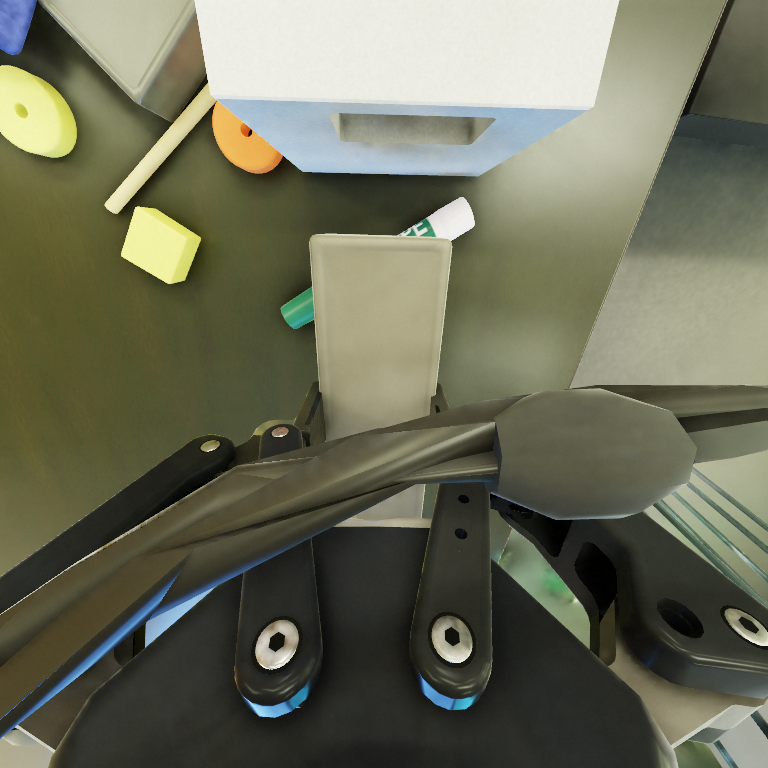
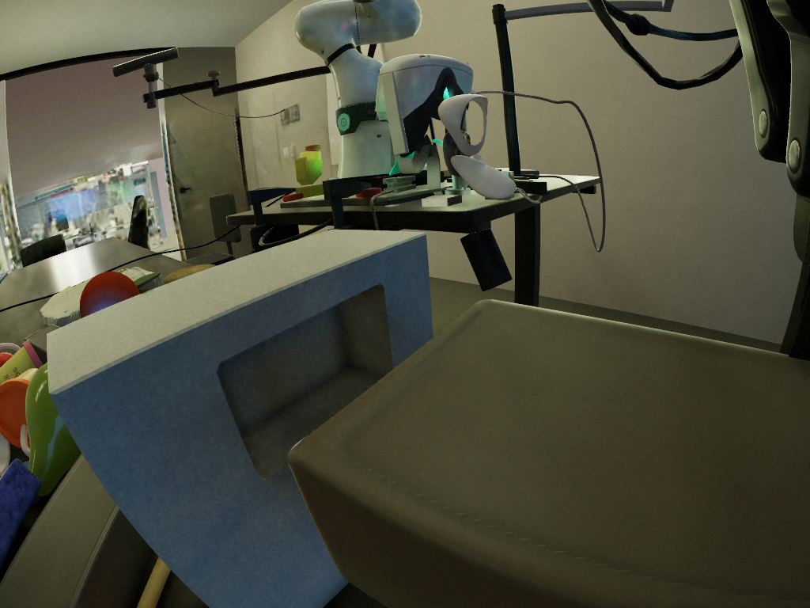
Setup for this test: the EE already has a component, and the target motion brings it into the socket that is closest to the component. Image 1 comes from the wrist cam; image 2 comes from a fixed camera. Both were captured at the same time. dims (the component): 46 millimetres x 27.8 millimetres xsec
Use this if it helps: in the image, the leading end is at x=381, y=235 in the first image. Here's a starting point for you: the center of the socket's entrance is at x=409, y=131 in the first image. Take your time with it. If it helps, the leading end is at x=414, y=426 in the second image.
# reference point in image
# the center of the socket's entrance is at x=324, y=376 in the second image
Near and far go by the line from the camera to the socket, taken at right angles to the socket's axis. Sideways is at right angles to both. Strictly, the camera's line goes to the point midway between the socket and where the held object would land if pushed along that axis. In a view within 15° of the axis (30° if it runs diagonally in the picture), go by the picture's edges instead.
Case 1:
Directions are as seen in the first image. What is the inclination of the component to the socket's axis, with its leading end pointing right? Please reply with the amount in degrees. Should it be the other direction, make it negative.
1

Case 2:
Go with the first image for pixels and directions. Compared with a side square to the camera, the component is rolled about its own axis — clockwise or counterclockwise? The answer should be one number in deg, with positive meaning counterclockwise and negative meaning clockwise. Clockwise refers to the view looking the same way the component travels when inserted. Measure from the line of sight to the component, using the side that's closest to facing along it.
1

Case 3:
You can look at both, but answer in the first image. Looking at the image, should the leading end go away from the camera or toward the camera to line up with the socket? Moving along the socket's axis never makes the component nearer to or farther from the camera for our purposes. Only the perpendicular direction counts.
Away

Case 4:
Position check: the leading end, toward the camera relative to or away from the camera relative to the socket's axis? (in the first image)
Toward

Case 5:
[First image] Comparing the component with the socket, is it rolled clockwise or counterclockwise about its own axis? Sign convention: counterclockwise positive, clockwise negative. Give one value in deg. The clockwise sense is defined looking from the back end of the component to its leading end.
1

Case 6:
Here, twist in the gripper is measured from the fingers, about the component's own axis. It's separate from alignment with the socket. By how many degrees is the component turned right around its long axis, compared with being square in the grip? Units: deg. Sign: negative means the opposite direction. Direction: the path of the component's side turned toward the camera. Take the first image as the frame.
-1

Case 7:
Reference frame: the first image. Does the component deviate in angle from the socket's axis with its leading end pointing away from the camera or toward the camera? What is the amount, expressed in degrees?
Toward, 1°

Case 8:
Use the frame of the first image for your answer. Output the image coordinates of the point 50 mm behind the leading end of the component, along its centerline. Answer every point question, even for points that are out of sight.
x=378, y=366

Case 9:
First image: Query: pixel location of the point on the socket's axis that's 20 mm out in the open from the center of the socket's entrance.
x=406, y=201

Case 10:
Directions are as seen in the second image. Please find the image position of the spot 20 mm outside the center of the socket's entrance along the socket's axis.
x=394, y=403

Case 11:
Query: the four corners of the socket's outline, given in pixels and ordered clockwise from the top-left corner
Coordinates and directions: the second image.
x=214, y=365, x=383, y=281, x=394, y=380, x=261, y=483

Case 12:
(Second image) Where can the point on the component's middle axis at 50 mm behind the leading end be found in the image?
x=734, y=520

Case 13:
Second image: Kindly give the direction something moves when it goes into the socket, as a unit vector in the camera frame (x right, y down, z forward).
[-0.81, -0.15, 0.57]

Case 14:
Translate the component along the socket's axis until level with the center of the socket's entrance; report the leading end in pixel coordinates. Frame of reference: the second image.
x=291, y=374

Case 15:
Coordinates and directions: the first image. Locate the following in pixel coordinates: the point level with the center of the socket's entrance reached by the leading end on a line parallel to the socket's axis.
x=383, y=125

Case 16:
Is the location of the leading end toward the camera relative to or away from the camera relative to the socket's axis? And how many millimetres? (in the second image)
Toward, 9.6 mm
